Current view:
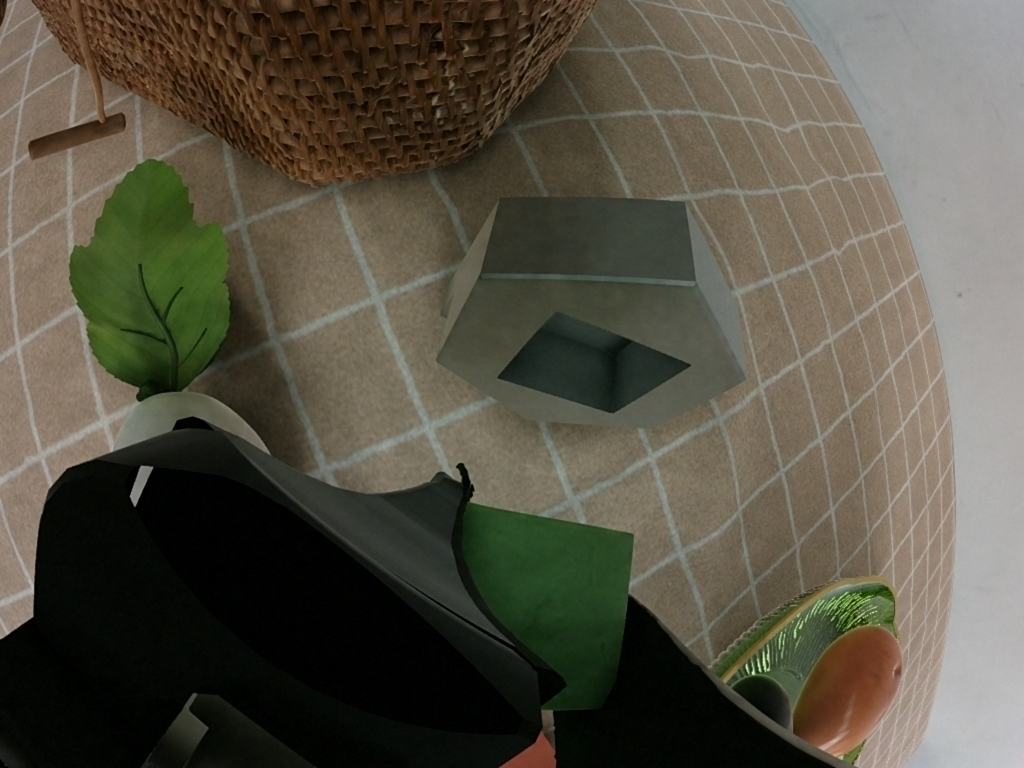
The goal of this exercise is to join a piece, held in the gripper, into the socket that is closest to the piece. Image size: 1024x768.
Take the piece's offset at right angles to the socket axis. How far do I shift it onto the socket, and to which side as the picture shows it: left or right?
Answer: 12.0 mm to the right
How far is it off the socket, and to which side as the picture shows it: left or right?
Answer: 12.0 mm to the left
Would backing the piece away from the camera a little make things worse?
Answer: No
